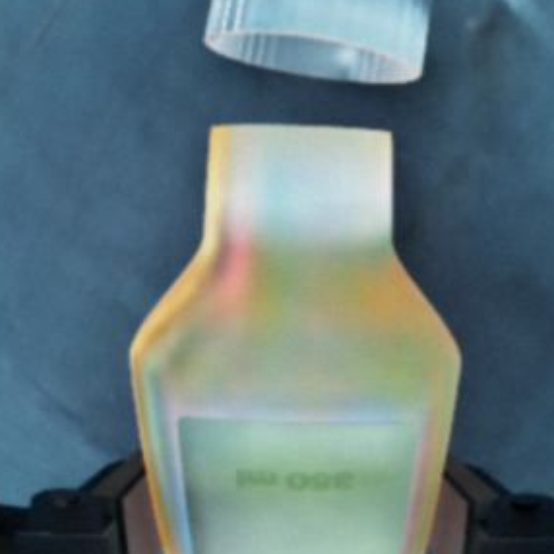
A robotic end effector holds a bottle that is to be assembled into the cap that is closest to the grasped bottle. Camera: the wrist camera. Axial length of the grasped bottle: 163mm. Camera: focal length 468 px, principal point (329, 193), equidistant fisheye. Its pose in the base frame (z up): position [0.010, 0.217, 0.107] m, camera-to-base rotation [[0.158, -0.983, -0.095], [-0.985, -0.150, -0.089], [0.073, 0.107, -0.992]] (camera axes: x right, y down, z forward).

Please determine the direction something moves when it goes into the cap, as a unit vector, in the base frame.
[1.00, 0.00, 0.00]

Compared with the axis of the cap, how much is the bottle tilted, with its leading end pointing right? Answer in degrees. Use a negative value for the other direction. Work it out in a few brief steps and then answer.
Leading end at (301, 129)
50 mm back along its center line: (294, 380)
If it were straight, that would be at (265, 377)
The difference has a component of 29.6 px right
At about 4.9 px/mm, that's 29.6 / 4.9 = 6.0 mm
Its back end leans asin(6.0 / 50) = 7° that way, so its leading end points left
=> -7

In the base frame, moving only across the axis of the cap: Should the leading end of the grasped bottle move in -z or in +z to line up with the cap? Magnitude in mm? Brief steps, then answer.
Move right ≈ 0.0 mm, along [0.00, -1.00, 0.01]
Move away from the camera ≈ 0.1 mm, along [0.00, -0.01, -1.00]
z: 0.0 × 0.01 + 0.1 × -1.0 = -0.1 mm
=> 0.1 mm -z

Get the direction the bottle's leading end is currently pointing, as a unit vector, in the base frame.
[0.99, 0.12, -0.01]
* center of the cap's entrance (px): (312, 60)
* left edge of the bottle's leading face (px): (212, 127)
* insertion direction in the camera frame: [0.16, -0.98, -0.09]
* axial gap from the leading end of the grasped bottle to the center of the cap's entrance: 13.2 mm
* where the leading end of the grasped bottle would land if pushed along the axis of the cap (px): (312, 60)
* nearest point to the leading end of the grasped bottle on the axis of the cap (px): (301, 129)
